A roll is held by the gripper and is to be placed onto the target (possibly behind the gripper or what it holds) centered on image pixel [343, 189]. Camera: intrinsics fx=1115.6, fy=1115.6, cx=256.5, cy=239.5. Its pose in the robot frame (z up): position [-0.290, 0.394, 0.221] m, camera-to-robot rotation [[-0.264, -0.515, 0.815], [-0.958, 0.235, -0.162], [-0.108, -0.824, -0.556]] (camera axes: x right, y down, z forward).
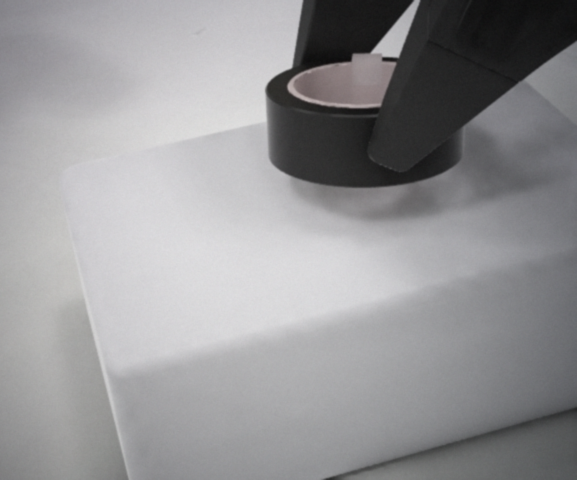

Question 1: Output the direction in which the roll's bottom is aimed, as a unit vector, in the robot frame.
[-0.14, 0.10, -0.99]
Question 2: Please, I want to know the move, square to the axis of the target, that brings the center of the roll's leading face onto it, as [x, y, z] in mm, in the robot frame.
[0.0, 7.0, 0.0]
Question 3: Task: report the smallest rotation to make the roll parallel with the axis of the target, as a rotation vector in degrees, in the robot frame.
[-6, -8, 0]
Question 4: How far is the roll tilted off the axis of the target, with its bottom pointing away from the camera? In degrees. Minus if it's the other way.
-9
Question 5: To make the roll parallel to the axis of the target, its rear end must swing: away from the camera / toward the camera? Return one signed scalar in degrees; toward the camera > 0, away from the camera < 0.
9
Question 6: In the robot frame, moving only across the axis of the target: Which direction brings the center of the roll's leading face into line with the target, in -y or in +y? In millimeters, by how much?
+y, 7 mm
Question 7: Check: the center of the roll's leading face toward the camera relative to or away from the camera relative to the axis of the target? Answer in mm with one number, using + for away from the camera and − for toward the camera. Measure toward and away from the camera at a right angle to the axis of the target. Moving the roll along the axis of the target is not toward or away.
2
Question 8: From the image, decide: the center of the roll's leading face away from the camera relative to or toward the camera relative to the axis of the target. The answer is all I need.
Away
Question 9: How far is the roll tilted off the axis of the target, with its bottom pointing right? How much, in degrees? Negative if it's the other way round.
-3
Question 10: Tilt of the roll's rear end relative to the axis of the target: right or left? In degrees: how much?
Right, 3°
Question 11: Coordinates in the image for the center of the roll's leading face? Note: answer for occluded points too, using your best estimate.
(365, 152)
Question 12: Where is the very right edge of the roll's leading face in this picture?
(463, 149)
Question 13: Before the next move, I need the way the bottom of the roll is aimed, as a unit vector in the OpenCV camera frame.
[0.05, 0.91, 0.42]
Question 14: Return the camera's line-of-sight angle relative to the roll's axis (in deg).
69°
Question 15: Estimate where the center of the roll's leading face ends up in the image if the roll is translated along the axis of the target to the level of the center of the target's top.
(367, 183)
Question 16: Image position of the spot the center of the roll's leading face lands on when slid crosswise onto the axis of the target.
(341, 158)
